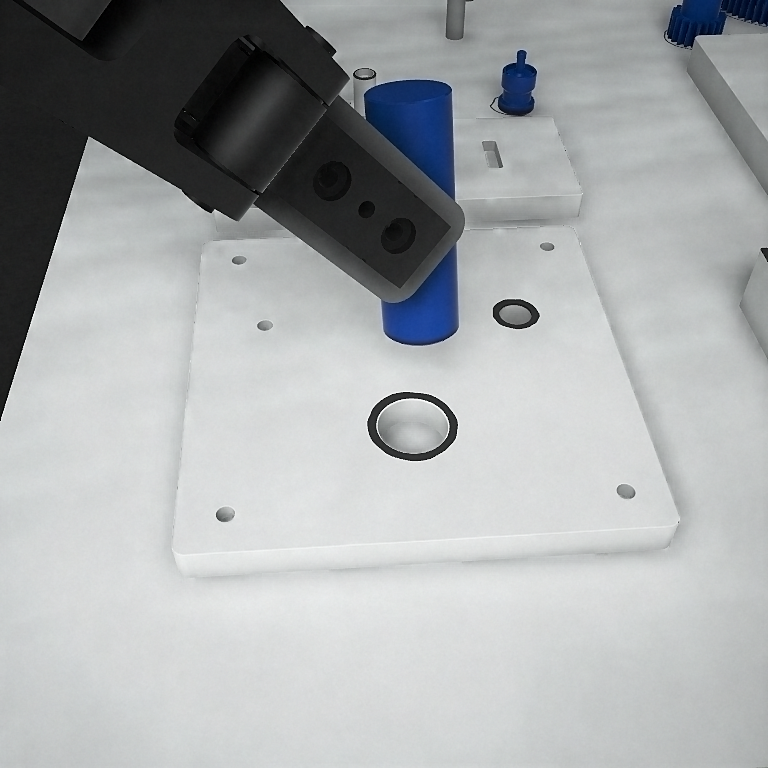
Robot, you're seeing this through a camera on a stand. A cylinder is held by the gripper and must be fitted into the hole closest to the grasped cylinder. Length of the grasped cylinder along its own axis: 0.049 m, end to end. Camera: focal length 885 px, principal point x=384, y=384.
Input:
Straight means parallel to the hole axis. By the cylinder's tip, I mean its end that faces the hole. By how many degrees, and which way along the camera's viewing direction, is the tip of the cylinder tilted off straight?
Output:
12.9° toward the camera

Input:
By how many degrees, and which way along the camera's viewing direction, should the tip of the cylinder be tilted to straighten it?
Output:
12.9° away from the camera

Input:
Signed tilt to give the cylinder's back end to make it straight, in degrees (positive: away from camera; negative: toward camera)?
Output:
-12.9°

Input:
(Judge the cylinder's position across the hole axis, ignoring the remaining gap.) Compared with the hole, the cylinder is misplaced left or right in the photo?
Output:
Right

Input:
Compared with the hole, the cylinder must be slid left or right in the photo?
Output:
Left

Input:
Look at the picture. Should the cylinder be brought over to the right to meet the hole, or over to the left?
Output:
left

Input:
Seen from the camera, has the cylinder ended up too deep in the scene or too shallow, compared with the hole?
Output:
Too shallow

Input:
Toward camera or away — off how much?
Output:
1.6 mm toward the camera.

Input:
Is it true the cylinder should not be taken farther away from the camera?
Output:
No

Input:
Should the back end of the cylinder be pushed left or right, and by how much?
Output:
Right, 4.9°
